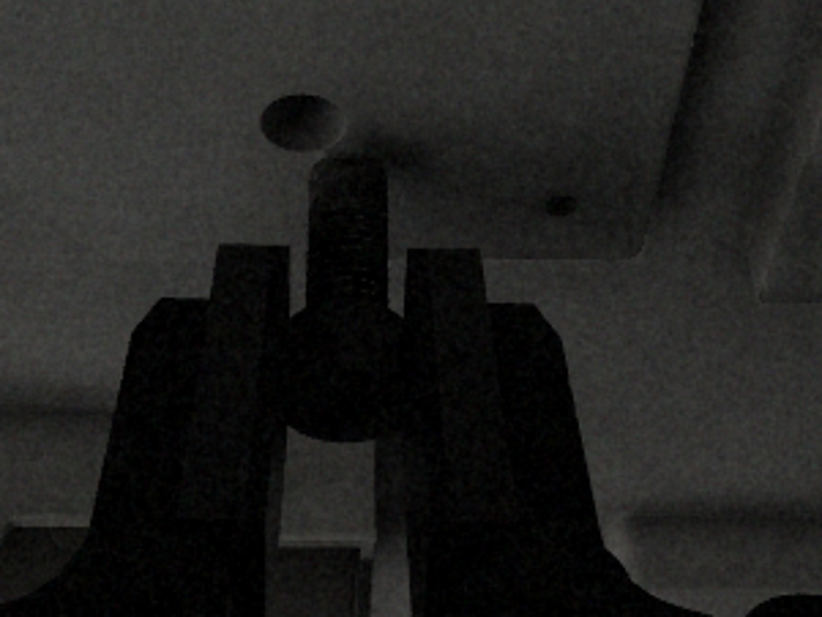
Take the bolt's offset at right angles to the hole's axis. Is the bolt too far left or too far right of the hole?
right

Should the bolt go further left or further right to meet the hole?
left

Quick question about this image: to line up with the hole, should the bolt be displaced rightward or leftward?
It should be displaced leftward.

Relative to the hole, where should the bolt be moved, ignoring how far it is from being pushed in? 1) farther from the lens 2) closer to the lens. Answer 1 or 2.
2
